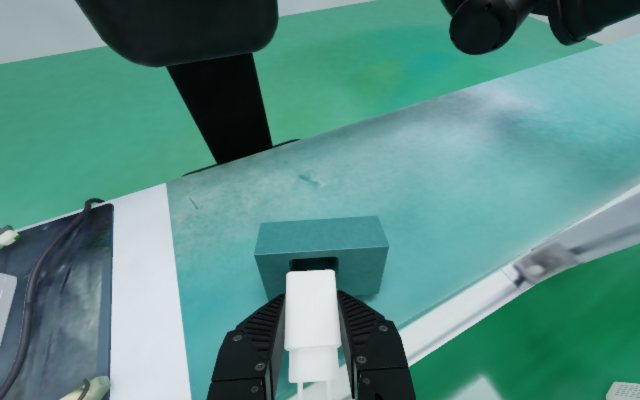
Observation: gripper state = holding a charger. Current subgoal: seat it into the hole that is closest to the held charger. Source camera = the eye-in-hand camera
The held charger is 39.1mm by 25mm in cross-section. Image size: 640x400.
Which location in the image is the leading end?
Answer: (310, 274)
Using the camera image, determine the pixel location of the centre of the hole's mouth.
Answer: (314, 268)
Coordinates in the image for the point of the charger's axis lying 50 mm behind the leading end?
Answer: (313, 345)
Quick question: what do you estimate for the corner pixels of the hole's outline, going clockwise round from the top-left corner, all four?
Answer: (288, 259), (338, 256), (338, 276), (291, 279)
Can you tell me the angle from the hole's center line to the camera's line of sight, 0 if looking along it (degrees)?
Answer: 53 degrees
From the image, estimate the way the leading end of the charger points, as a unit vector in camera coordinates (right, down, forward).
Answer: [-0.06, -0.81, 0.58]
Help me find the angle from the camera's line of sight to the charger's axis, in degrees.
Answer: 73 degrees
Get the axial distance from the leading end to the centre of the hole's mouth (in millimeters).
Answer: 4.3 mm
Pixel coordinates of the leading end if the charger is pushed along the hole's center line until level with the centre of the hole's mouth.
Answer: (310, 270)
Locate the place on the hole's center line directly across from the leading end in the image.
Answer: (314, 272)
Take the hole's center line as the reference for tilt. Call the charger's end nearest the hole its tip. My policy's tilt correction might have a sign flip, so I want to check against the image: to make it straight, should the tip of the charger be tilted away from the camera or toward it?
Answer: The tip should be tilted away from the camera.
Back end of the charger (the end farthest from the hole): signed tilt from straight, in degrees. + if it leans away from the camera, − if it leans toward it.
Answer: 18°
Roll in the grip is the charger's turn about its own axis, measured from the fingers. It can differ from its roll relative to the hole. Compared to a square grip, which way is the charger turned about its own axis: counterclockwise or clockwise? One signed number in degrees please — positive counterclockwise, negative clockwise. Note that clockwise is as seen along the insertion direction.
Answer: 0
